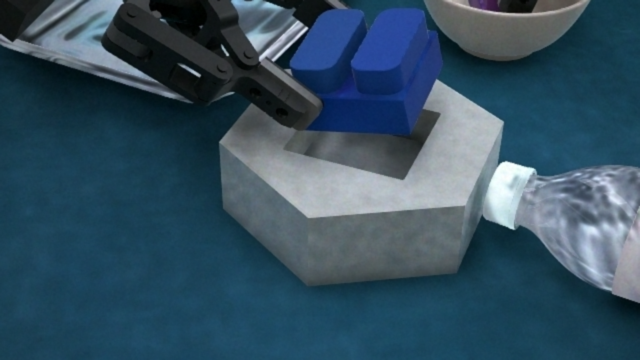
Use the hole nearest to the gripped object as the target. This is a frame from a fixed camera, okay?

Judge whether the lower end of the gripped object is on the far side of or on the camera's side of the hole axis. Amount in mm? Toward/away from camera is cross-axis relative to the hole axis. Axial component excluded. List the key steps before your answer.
Leading end at (370, 98), hole at (363, 130)
Gap along the axis ≈ 16.9 mm
Pushed straight in, it lands at (369, 124)
Its miss has a component of 6.4 px away from the camera
Scale that way ≈ 1.1 px/mm
Offset = 6.4 / 1.1 = 5.8 mm
Answer: Far side, 5.8 mm

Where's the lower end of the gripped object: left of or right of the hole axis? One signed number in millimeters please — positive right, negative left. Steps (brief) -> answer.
Leading end at (370, 98), hole at (363, 130)
Gap along the axis ≈ 16.9 mm
Pushed straight in, it lands at (369, 124)
Its miss has a component of 5.3 px right
Scale that way ≈ 1.91 px/mm
Offset = 5.3 / 1.91 = 2.8 mm
Answer: 2.8

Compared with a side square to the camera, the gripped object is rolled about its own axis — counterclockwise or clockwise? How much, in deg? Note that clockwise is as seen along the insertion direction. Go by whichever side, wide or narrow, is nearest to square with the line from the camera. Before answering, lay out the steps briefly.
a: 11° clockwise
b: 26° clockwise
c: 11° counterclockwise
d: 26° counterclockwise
Across its leading end, its midline runs from (316, 95) to (428, 100)
Square to the camera, that would run from (312, 111) to (429, 84)
So it's rolled about 26° clockwise
Answer: b

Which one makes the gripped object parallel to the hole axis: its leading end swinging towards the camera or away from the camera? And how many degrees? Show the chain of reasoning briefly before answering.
Leading end at (370, 98)
30 mm back along its center line: (359, 49)
If it were straight, that would be at (373, 47)
The difference has a component of 1.0 px towards the camera
At about 1.04 px/mm, that's 1.0 / 1.04 = 1.0 mm
Its upper end leans asin(1.0 / 30) = 2° that way, so its leading end points away from the camera
Answer: Towards, 2°
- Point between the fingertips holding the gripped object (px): (333, 76)
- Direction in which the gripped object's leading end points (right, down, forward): [0.22, 0.76, 0.62]
